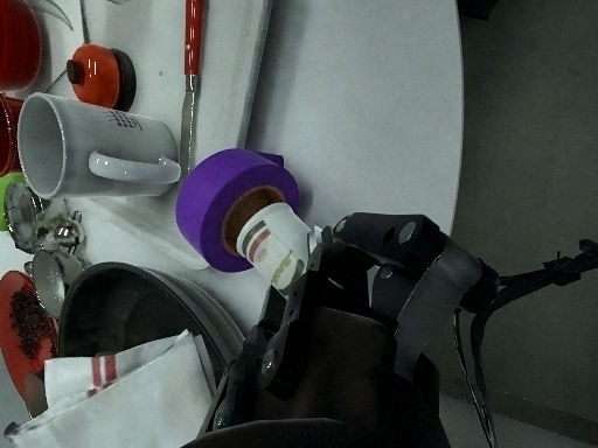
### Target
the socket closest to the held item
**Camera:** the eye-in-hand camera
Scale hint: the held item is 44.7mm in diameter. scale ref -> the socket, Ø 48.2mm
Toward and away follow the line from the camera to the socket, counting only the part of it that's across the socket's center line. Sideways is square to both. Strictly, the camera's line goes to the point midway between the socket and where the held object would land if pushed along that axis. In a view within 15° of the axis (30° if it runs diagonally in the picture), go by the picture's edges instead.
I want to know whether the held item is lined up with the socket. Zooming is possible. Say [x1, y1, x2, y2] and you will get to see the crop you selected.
[200, 120, 350, 270]
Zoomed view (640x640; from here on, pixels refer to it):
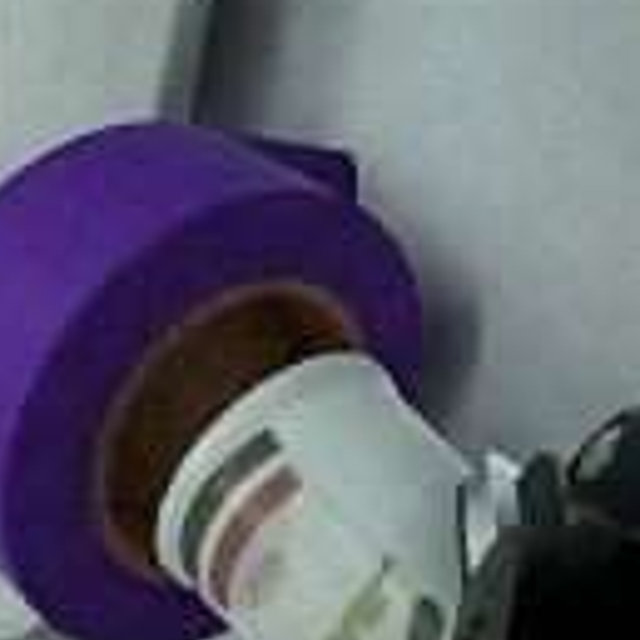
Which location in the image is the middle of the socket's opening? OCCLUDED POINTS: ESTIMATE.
x=241, y=437
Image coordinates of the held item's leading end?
x=274, y=467
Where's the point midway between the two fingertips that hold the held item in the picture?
x=436, y=618
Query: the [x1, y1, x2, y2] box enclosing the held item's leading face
[152, 349, 383, 576]
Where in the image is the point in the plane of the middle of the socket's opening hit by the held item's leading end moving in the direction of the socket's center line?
x=241, y=441
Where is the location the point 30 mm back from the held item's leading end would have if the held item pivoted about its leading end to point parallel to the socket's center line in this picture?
x=406, y=567
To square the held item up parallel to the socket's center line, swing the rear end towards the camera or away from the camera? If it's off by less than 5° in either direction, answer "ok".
towards
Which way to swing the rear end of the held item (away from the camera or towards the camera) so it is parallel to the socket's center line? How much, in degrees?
towards, 11°
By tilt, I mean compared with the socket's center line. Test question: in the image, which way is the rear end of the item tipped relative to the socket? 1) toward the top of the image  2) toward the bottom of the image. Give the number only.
2
